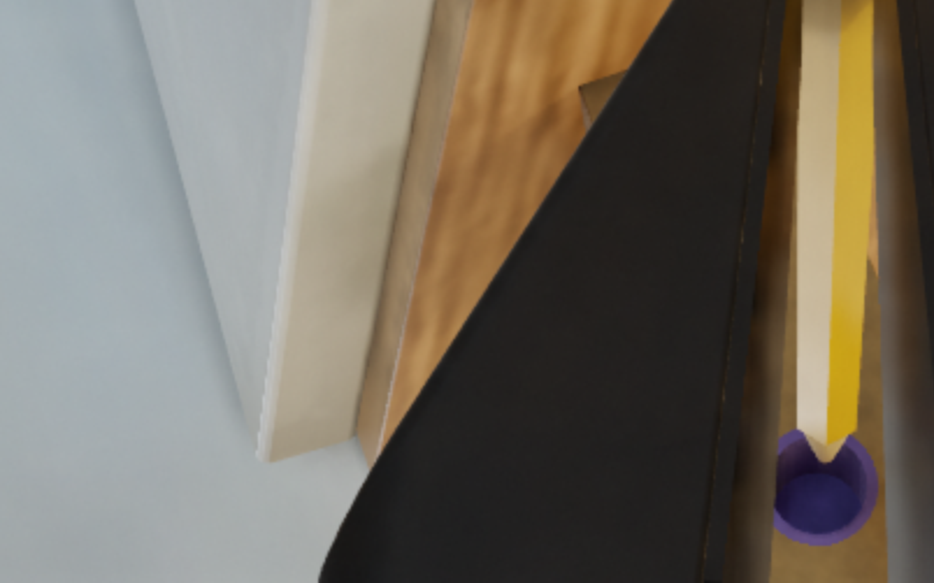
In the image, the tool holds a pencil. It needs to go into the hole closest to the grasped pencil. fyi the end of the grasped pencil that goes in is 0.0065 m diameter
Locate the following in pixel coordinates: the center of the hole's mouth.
[817, 484]

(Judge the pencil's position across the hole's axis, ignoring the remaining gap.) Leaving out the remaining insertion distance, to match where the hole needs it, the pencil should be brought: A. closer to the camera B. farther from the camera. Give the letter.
B

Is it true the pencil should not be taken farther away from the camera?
No

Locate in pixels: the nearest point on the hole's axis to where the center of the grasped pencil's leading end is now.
[819, 433]

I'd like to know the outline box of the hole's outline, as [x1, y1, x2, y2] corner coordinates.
[768, 435, 867, 534]

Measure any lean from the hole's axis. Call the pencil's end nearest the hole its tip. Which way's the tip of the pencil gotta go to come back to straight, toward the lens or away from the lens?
Toward

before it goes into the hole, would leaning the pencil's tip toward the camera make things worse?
no

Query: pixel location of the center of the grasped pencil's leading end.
[825, 453]

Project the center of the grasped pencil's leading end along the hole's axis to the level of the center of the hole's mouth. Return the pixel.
[823, 503]

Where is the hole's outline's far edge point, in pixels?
[819, 435]

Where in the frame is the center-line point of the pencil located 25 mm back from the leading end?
[827, 382]

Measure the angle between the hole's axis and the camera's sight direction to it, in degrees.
18

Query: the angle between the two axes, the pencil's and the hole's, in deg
2
